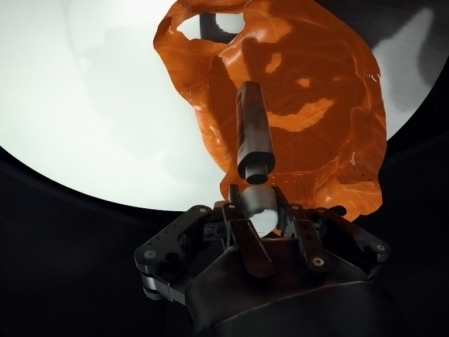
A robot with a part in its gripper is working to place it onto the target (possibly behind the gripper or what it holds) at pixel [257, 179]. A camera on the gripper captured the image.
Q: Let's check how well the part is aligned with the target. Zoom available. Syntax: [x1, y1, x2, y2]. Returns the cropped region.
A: [220, 140, 320, 240]
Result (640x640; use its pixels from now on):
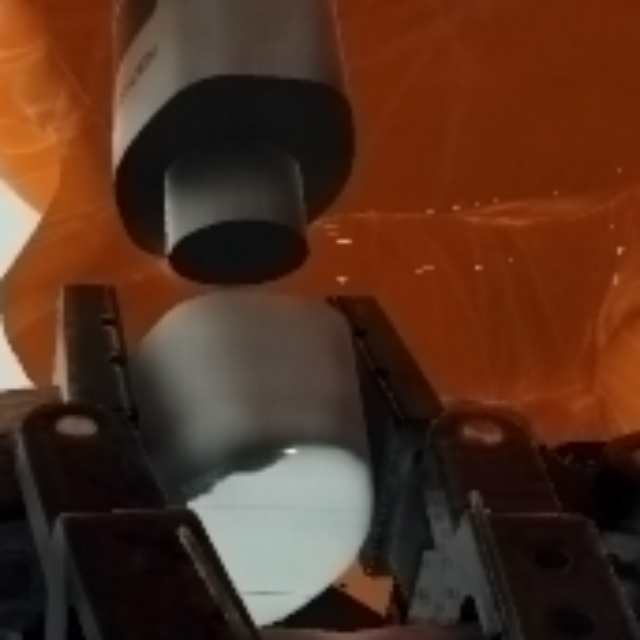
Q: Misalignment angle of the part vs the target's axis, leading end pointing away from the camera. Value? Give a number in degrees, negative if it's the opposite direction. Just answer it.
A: 13
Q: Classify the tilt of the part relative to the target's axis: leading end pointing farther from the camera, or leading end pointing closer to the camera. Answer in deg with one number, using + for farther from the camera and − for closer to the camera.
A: 13
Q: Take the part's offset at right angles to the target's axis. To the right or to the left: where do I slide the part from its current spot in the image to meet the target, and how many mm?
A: To the right, 2.8 mm
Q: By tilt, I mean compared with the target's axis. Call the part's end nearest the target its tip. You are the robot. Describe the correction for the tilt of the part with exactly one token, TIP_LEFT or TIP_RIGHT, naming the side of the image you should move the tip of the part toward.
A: TIP_RIGHT
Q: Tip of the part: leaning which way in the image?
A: Left
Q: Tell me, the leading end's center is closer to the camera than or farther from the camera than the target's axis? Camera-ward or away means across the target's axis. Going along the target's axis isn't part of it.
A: farther
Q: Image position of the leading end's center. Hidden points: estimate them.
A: (226, 408)
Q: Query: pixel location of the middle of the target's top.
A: (238, 256)
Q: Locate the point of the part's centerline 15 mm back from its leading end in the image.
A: (236, 509)
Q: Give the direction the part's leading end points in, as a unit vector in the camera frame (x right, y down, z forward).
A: [0.02, -0.70, 0.71]
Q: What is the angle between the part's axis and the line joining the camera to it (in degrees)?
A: 55
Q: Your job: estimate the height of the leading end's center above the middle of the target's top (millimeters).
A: 17.4
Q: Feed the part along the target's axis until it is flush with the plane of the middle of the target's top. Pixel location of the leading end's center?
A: (219, 286)
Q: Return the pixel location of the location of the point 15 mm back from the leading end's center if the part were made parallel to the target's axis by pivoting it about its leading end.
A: (232, 520)
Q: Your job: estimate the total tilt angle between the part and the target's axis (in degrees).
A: 13
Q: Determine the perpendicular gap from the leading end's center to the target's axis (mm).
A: 8.5
